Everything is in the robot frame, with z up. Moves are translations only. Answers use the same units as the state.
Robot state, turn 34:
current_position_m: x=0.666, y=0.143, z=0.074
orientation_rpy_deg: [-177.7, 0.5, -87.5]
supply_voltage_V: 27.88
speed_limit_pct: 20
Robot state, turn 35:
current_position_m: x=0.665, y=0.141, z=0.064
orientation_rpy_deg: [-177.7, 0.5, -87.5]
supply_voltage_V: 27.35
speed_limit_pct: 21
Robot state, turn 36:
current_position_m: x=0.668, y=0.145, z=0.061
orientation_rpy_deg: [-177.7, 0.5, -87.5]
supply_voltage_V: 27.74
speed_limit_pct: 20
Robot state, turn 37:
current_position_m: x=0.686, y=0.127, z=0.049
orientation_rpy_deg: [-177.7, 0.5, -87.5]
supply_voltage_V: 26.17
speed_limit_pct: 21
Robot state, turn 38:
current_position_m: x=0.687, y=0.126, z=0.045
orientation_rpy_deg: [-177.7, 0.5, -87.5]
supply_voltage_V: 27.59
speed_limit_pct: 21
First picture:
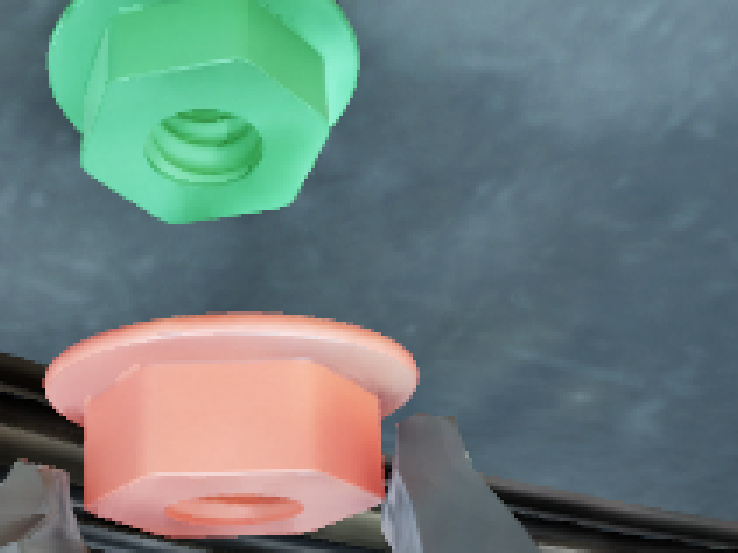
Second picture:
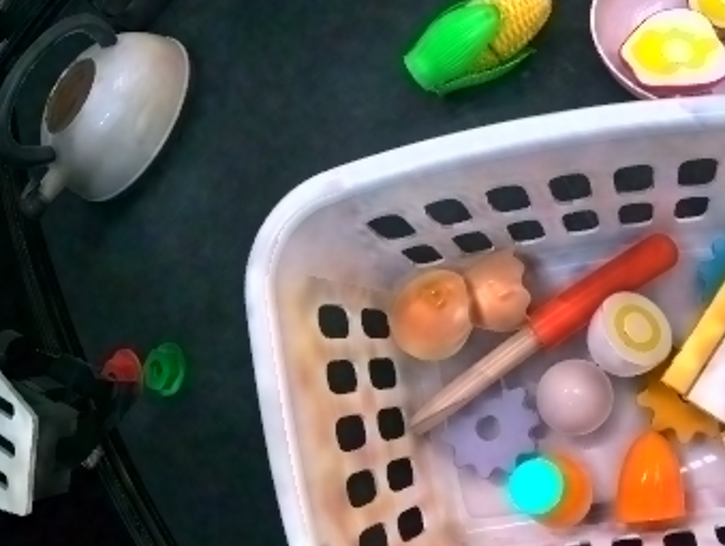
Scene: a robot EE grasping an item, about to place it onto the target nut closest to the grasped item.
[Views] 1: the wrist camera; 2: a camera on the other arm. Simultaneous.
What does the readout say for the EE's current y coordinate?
0.126

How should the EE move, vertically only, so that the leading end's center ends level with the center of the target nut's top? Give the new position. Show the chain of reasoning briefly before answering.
Now at x=0.687, y=0.126, z=0.045
Move by x=0.000, y=0.000, z=-0.026
x: 0.687 + 0.000 = 0.687
y: 0.126 + 0.000 = 0.126
z: 0.045 - 0.026 = 0.019
So: x=0.687, y=0.126, z=0.019

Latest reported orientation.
[-177.7, 0.5, -87.5]
